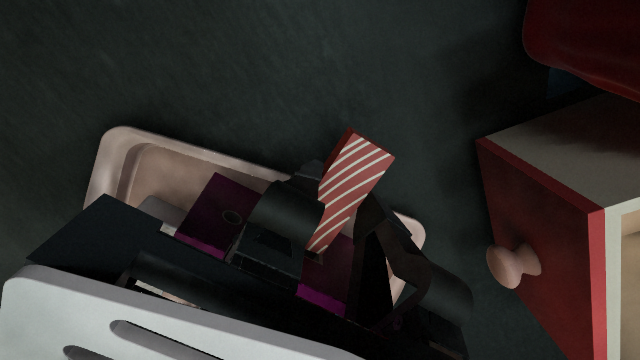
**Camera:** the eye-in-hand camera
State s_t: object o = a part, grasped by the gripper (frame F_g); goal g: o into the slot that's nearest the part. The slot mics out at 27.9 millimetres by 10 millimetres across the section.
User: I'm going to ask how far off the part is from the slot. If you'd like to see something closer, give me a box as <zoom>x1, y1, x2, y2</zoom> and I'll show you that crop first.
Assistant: <zoom>200, 110, 420, 330</zoom>
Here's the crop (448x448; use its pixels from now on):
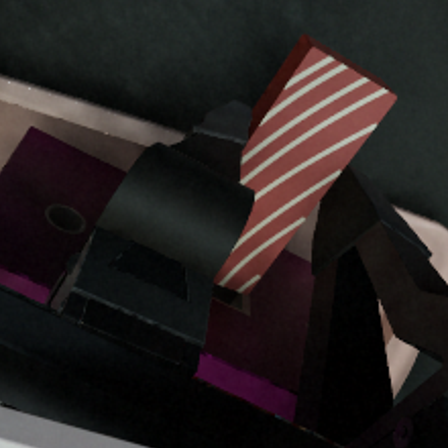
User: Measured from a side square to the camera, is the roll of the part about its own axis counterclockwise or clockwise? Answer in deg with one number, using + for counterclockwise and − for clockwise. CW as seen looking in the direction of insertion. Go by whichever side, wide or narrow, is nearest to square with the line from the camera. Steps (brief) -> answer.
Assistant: Across its leading end, its midline runs from (163, 255) to (244, 285)
Square to the camera, that would run from (167, 243) to (243, 298)
So it's rolled about 28° counterclockwise
Final answer: +28
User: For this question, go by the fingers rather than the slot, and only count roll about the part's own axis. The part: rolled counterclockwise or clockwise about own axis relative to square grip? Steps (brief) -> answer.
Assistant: Across its leading end, its midline runs from (163, 255) to (244, 285)
Square in the fingers, that would run from (163, 250) to (245, 290)
So it's rolled about 10° counterclockwise
Final answer: Counterclockwise
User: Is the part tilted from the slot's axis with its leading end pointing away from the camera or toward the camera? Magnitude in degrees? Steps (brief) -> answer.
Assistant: If it were straight, the part would be seen about 59° from end-on
It's seen about 58° from end-on
Its back end leans 59 - 58 = 1° toward the camera, so its leading end points away from the camera
Final answer: Away, 1°
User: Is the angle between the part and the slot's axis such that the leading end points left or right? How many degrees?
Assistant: Left, 1°
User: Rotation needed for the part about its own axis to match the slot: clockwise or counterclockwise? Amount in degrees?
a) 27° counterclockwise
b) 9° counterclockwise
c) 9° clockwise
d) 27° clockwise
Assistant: c
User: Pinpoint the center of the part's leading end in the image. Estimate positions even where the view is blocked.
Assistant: (205, 270)
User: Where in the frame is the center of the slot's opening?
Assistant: (200, 280)
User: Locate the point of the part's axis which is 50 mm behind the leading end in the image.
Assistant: (301, 135)
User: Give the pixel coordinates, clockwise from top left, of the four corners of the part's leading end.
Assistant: (162, 244), (242, 275), (247, 296), (164, 266)
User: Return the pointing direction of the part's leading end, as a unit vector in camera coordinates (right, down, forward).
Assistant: [-0.52, 0.77, 0.36]
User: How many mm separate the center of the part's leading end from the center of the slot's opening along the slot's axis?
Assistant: 3.0 mm
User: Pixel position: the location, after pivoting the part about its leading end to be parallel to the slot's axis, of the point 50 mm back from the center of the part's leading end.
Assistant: (298, 132)
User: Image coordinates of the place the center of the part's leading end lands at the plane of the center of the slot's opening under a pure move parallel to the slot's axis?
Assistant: (200, 278)
